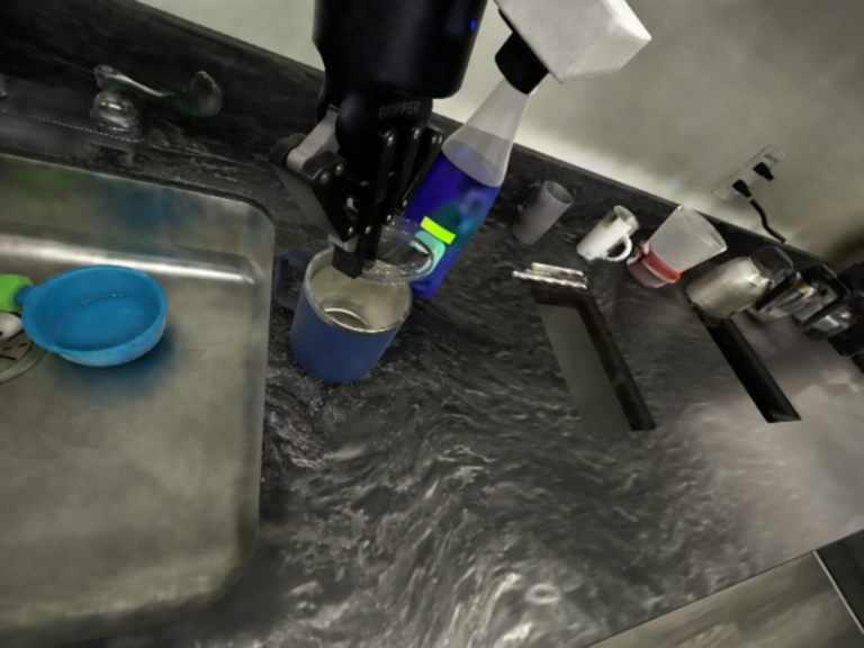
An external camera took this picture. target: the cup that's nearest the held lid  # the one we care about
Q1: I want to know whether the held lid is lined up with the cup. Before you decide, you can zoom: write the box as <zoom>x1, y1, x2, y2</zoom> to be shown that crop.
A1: <zoom>280, 150, 510, 380</zoom>
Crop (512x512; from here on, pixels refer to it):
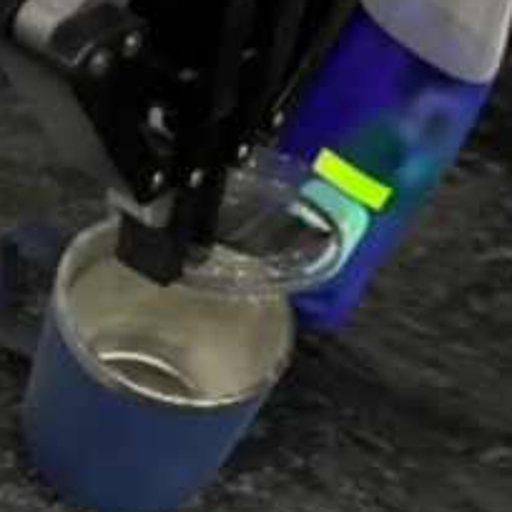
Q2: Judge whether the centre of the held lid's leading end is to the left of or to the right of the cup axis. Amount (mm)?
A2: 6.7 mm right
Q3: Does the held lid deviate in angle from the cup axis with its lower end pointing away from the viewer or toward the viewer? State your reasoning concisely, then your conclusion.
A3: If it were straight, the held lid would be seen about 47° from end-on
It's seen about 59° from end-on
Its top leans 59 - 47 = 12° away from the viewer, so its lower end points toward the viewer
Answer: toward
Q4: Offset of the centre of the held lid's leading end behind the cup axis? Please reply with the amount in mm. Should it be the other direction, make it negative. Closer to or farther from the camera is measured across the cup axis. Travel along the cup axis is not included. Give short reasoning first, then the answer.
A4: Lower end at (232, 240), cup at (183, 301)
Gap along the axis ≈ 18.0 mm
Pushed straight in, it lands at (218, 270)
Its miss has a component of 42.5 px away from the viewer
Scale that way ≈ 1.92 px/mm
Offset = 42.5 / 1.92 = 22.1 mm
Answer: 22.1
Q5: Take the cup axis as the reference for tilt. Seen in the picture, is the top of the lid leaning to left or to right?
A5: left
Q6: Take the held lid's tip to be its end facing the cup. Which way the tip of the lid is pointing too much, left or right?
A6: It points too much to the right.
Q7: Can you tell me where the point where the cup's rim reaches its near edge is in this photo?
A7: (143, 384)
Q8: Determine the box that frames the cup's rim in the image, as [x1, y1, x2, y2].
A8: [66, 216, 288, 396]
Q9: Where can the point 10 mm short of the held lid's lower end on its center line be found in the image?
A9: (234, 216)
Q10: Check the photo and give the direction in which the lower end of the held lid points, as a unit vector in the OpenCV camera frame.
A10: [-0.16, 0.76, 0.64]
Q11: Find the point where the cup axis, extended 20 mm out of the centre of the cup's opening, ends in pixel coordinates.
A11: (199, 266)
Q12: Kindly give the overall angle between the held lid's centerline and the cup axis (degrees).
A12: 20
